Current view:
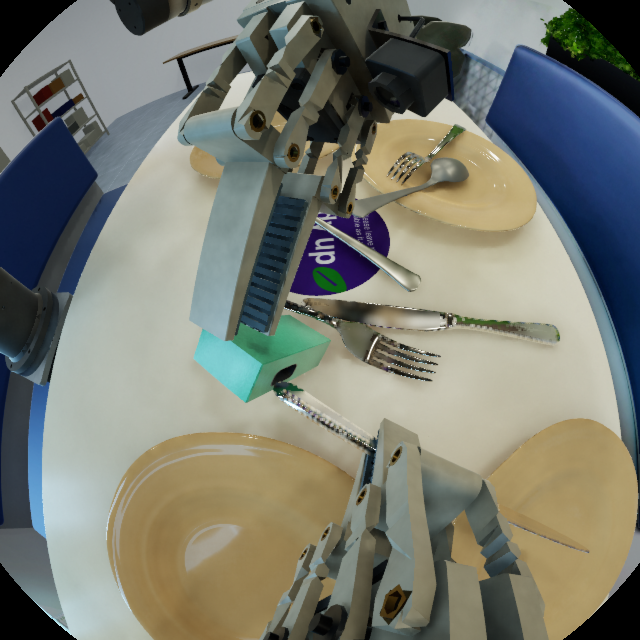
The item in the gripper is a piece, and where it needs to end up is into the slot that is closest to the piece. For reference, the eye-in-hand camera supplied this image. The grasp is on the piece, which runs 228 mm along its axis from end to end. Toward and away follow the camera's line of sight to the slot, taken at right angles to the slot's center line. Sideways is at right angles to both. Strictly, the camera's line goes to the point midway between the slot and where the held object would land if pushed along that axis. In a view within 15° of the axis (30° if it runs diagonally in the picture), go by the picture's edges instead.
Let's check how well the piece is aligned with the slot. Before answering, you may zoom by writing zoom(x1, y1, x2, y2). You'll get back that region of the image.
zoom(220, 280, 410, 470)
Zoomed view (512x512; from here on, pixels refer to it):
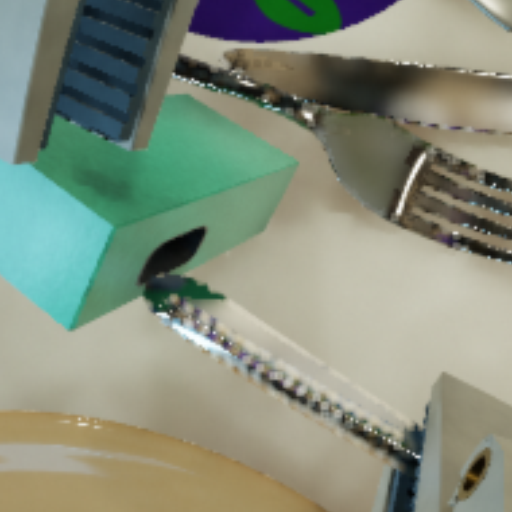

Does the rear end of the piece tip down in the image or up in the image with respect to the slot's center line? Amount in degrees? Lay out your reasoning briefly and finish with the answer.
Leading end at (155, 280)
50 mm back along its center line: (384, 432)
If it were straight, that would be at (384, 432)
The difference has a component of 0.1 px down in the image
At about 5.7 px/mm, that's 0.1 / 5.7 = 0.0 mm
Its rear end leans asin(0.0 / 50) = 0° that way
So: 0°

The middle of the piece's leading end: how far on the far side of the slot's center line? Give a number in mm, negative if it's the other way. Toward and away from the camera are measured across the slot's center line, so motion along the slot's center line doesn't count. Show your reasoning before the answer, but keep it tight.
Leading end at (155, 280), slot at (175, 253)
Gap along the axis ≈ 0.9 mm
Pushed straight in, it lands at (151, 277)
Its miss has a component of 5.6 px towards the camera
Scale that way ≈ 1.62 px/mm
Offset = 5.6 / 1.62 = 3.5 mm
So: -3.5

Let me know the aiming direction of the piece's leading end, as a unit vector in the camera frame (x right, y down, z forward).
[-0.82, -0.49, 0.29]

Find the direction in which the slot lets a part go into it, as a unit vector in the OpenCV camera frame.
[-0.82, -0.48, 0.30]

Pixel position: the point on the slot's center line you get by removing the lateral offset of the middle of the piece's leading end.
(178, 256)
